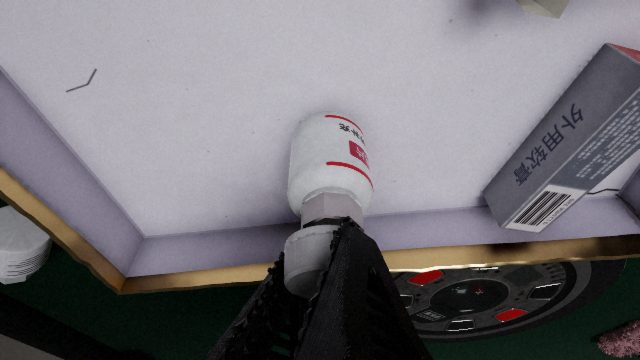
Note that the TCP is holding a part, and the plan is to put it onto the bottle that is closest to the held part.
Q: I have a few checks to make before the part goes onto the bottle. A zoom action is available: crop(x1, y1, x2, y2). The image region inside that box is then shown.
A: crop(270, 180, 420, 330)
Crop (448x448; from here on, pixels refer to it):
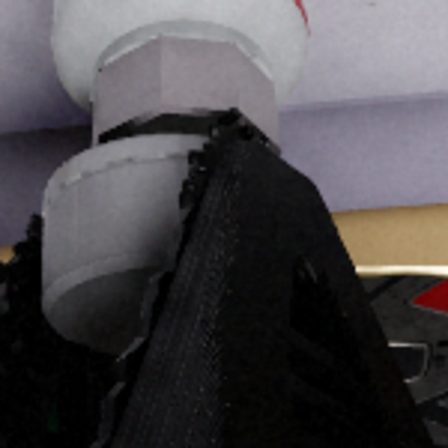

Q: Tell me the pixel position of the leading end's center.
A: (164, 195)

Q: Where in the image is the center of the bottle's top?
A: (185, 165)

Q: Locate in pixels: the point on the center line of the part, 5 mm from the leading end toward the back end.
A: (166, 233)

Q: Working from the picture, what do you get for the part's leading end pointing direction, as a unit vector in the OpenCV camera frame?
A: [-0.02, -0.77, 0.64]

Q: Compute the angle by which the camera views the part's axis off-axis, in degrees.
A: 62

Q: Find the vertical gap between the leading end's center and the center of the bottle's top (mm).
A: 3.2

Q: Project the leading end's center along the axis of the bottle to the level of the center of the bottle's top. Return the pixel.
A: (164, 174)

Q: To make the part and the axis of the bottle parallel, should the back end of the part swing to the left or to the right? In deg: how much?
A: 1° left

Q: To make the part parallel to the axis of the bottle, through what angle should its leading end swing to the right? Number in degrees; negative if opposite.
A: 1

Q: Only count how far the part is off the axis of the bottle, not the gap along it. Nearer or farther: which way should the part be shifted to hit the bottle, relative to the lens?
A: Nearer

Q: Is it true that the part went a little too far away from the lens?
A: Yes

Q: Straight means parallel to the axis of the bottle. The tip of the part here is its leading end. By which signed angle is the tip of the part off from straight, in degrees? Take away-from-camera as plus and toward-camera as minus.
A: -6°

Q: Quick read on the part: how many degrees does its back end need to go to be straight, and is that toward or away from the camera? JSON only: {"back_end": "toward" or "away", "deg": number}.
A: {"back_end": "toward", "deg": 6}
